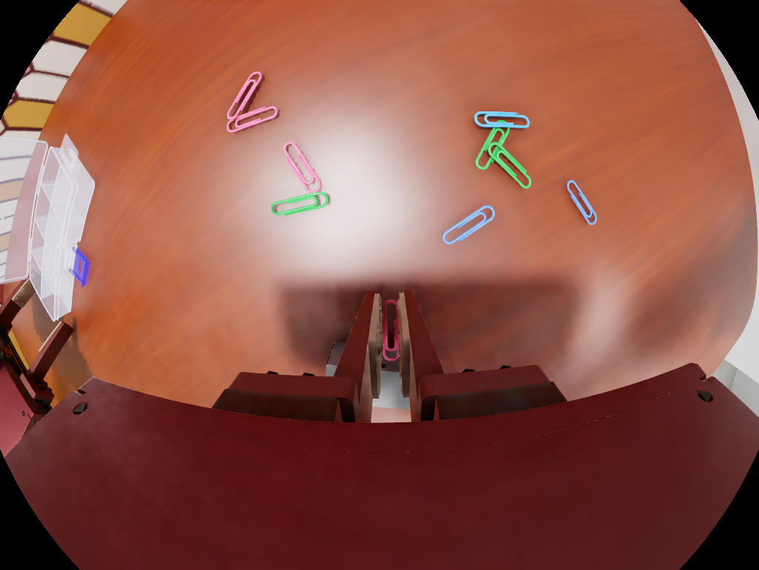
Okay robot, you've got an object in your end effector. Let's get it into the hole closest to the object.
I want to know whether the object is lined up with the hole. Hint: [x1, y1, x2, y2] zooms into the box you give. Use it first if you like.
[330, 280, 440, 390]
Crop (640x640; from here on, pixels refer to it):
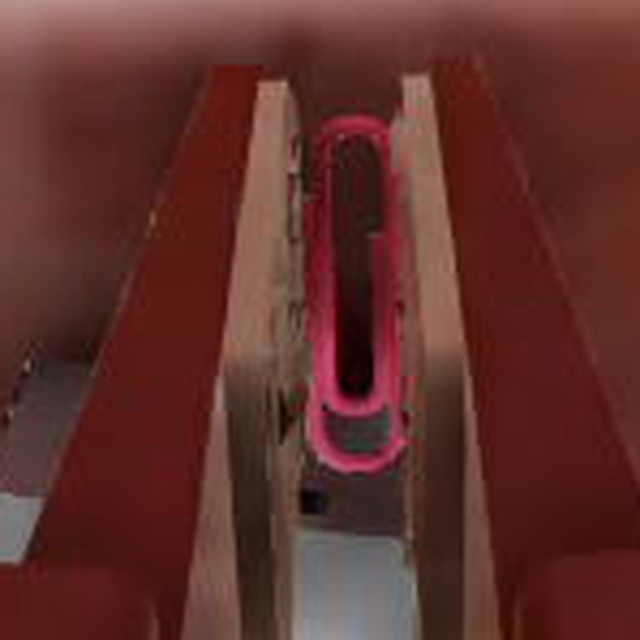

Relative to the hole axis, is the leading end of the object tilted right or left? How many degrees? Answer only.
9 degrees right

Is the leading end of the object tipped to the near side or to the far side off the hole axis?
Near side

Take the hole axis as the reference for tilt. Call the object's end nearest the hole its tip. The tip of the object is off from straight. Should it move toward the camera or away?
away

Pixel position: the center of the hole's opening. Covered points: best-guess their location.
(262, 497)

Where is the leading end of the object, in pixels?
(357, 473)

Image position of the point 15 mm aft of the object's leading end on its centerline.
(352, 290)

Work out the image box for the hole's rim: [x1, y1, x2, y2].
[201, 480, 323, 513]

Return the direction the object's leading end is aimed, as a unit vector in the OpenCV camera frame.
[0.04, 0.98, 0.19]

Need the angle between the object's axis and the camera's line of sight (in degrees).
64

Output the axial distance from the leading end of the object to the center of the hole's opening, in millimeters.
3.2

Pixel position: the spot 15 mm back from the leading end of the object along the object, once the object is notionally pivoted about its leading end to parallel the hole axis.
(383, 298)

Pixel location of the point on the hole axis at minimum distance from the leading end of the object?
(266, 462)

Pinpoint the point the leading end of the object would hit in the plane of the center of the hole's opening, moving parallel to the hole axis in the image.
(352, 508)
